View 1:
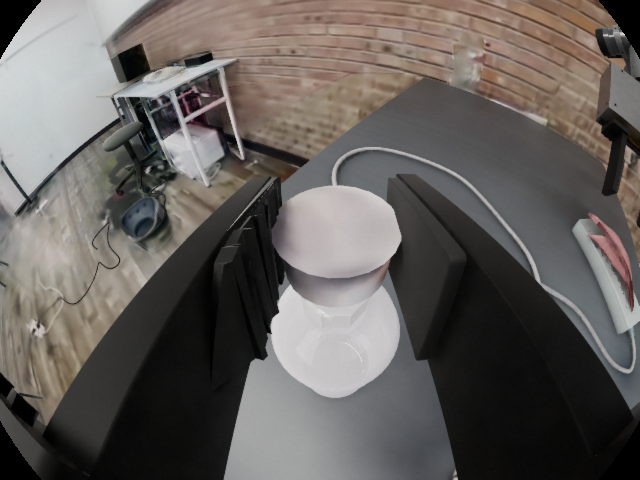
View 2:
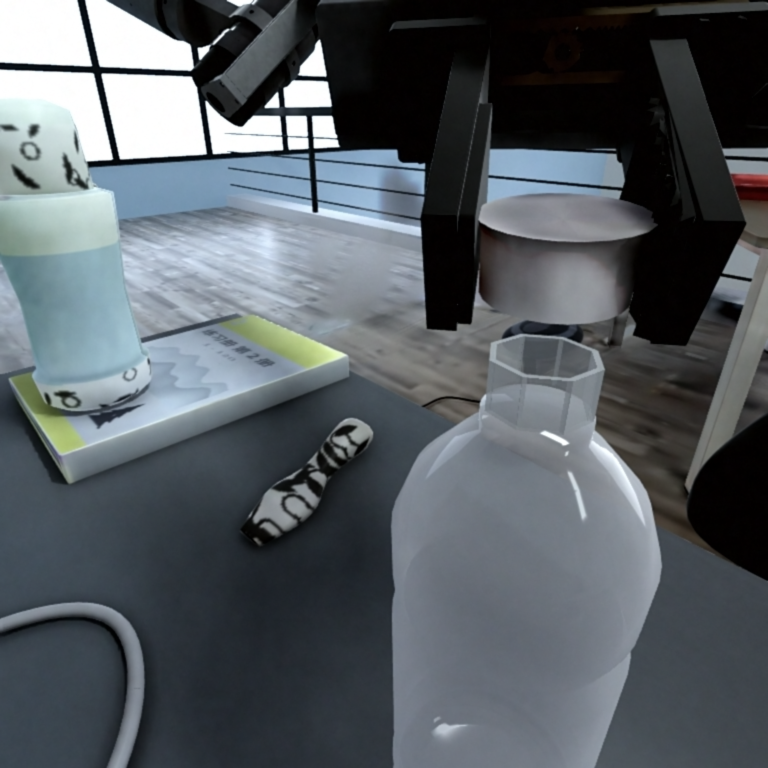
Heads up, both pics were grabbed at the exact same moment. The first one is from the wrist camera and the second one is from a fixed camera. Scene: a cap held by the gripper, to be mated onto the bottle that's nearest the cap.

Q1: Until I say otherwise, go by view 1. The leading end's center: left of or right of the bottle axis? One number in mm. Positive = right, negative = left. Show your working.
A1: Leading end at [336, 262], bottle at [335, 284]
Gap along the axis ≈ 15.0 mm
Pushed straight on, it lands at [336, 284]
Its miss has a component of 1.0 px right
Scale that way ≈ 2.78 px/mm
Offset = 1.0 / 2.78 = 0.4 mm
Answer: +0.4

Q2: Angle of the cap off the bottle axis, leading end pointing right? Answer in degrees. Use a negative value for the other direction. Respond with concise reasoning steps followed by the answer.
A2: Leading end at [336, 262]
10 mm back along its center line: [336, 240]
If it were straight, that would be at [335, 243]
The difference has a component of 0.3 px right
At about 3.6 px/mm, that's 0.3 / 3.6 = 0.1 mm
Its top leans asin(0.1 / 10) = 1° that way, so its leading end points left
Answer: -1

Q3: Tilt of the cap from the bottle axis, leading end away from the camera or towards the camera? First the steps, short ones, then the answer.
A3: If it were straight, the cap would be seen about 32° from end-on
It's seen about 38° from end-on
Its top leans 38 - 32 = 6° away from the camera, so its leading end points towards the camera
Answer: towards

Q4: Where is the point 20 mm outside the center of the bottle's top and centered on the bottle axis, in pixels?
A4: [334, 252]

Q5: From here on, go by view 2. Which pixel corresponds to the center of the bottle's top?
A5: [544, 355]

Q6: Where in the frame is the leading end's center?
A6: [552, 291]

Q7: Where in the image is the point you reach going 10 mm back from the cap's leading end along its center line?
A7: [558, 246]

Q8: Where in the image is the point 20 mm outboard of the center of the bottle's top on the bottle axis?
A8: [557, 269]

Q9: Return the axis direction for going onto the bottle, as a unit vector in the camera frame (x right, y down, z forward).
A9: [0.01, 0.89, 0.46]

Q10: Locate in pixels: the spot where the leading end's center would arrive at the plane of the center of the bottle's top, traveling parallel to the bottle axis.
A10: [542, 355]
